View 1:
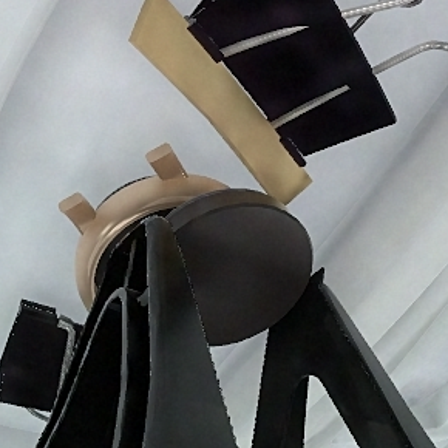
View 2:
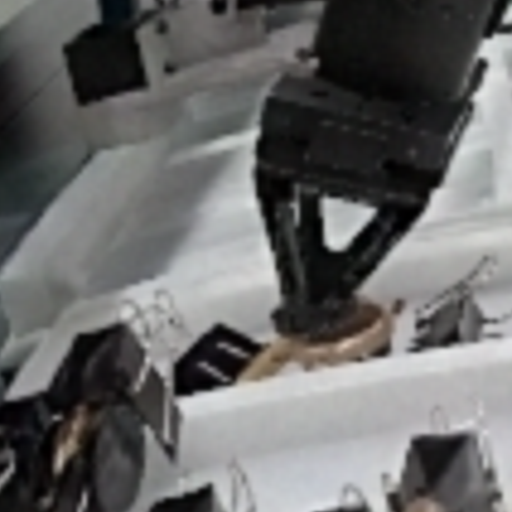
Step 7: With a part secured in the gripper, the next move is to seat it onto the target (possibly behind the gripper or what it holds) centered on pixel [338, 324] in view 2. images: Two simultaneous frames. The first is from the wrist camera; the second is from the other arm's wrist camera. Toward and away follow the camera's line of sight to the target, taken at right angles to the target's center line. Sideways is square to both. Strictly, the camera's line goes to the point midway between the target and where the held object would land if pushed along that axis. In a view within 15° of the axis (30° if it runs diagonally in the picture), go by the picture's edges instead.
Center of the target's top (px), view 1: [177, 280]
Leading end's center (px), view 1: [222, 263]
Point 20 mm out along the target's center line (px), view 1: [204, 350]
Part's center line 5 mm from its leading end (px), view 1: [230, 278]
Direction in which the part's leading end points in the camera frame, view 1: [-0.35, -0.58, 0.74]
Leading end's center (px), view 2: [318, 318]
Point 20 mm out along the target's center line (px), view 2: [327, 279]
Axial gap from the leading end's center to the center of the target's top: 0.0020 m
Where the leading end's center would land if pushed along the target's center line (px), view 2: [319, 322]
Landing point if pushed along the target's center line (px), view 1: [219, 257]
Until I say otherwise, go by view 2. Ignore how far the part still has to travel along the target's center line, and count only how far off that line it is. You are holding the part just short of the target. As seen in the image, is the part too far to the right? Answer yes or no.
No
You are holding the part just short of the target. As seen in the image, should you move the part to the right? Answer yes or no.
Yes
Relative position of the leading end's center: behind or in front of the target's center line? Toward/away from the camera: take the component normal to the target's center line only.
Behind
